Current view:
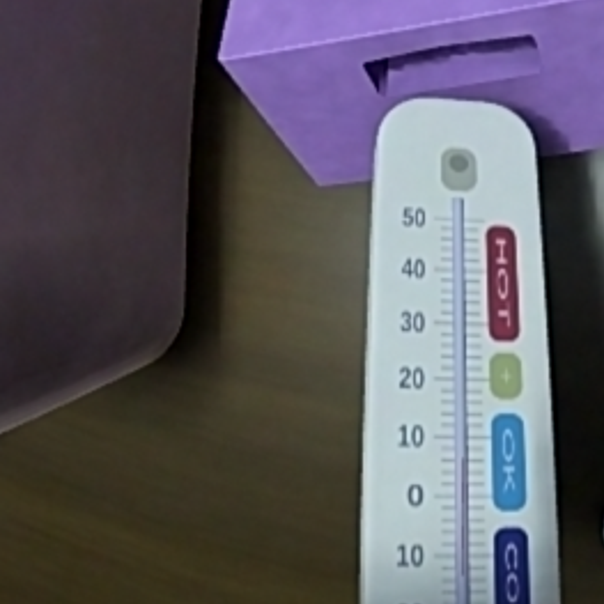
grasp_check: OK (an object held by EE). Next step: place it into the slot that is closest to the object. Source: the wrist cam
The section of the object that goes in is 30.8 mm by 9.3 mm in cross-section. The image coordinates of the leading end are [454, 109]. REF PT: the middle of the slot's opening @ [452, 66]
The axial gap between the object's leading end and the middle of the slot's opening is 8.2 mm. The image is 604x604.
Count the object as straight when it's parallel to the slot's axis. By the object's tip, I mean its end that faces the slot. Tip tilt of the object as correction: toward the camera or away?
As correction, the tip should be tilted 2° away from the camera.

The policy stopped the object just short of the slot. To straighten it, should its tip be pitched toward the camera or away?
Its tip should be pitched away from the camera.

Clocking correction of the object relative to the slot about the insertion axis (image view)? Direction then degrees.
CCW 24 deg

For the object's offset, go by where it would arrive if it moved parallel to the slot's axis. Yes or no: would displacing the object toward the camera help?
Yes

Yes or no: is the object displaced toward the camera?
No
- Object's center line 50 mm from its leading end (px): [457, 350]
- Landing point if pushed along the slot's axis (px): [453, 76]
